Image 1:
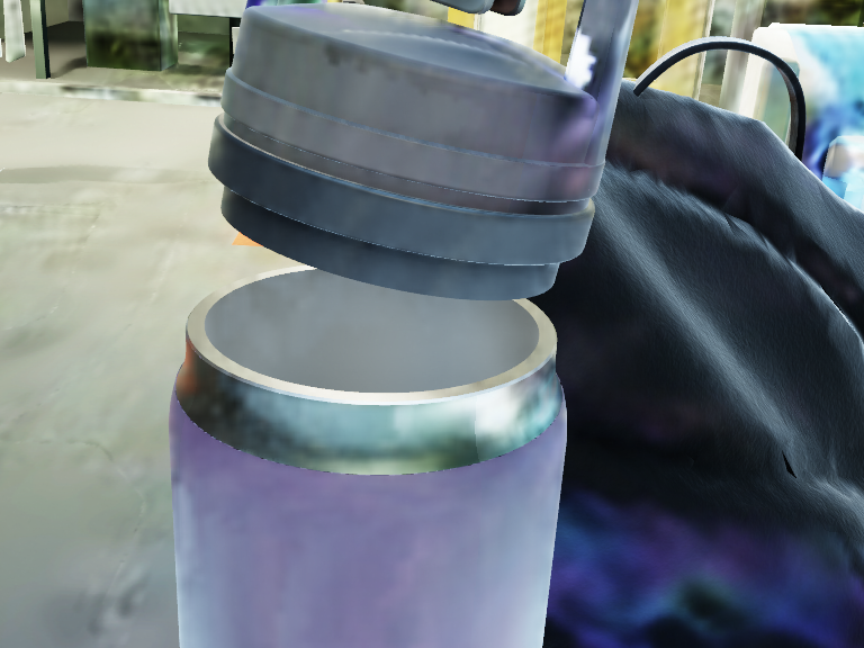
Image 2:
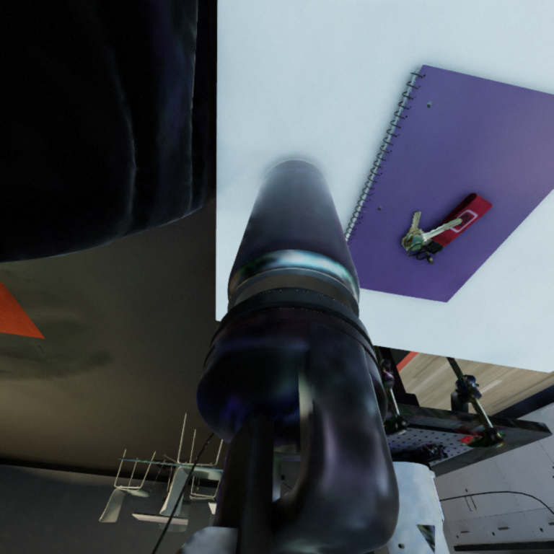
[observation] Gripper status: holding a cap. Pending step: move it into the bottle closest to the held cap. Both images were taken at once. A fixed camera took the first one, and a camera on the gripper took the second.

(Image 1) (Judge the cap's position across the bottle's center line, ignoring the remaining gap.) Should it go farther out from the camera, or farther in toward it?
Farther in toward the camera, 1.0 mm.

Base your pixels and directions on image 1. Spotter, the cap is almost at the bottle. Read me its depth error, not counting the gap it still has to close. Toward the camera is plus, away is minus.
-1.0 mm

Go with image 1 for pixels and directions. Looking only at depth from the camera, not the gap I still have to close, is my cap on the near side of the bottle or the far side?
It's on the far side.

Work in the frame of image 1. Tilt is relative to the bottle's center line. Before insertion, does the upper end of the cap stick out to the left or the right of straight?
right

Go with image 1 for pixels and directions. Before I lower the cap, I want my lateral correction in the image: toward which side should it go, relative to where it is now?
The left.

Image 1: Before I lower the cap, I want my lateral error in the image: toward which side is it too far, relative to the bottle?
The right.

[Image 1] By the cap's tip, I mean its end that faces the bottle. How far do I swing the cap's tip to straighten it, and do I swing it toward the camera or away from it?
2°, away from the camera
